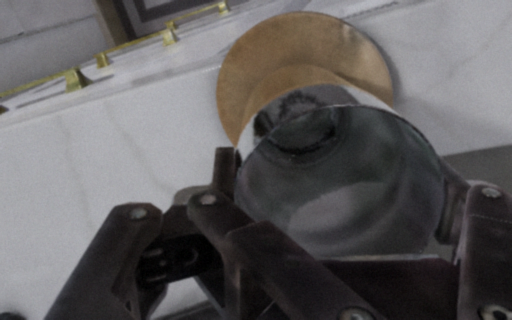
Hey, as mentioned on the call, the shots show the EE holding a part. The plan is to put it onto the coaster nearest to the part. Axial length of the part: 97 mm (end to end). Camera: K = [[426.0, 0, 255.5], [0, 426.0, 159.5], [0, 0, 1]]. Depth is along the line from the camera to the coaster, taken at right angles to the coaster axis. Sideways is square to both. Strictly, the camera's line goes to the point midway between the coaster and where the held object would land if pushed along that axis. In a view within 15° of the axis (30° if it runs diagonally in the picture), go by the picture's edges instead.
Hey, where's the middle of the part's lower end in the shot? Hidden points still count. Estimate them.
[297, 115]
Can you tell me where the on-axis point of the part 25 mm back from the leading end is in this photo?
[304, 130]
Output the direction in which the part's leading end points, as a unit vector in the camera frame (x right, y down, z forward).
[-0.04, -0.38, 0.93]
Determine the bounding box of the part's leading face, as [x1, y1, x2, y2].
[252, 70, 341, 156]
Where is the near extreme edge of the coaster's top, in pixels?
[339, 21]
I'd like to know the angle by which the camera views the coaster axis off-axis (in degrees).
22
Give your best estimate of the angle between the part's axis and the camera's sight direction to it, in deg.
18
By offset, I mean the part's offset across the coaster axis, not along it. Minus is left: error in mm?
0.9 mm
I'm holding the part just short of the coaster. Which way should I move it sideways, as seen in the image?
Left.
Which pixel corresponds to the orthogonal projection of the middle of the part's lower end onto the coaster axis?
[296, 114]
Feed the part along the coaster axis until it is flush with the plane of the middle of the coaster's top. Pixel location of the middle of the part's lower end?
[300, 107]
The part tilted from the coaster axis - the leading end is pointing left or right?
left
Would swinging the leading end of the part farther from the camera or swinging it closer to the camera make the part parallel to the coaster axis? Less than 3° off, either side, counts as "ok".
closer
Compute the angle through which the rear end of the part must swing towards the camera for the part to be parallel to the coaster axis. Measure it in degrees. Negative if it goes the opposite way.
-12
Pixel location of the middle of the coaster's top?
[299, 106]
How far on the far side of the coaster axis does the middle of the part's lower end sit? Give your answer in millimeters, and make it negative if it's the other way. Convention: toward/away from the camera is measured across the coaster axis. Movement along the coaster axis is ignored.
0.4
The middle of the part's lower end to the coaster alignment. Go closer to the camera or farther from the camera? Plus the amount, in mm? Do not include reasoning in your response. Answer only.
0.4 mm closer
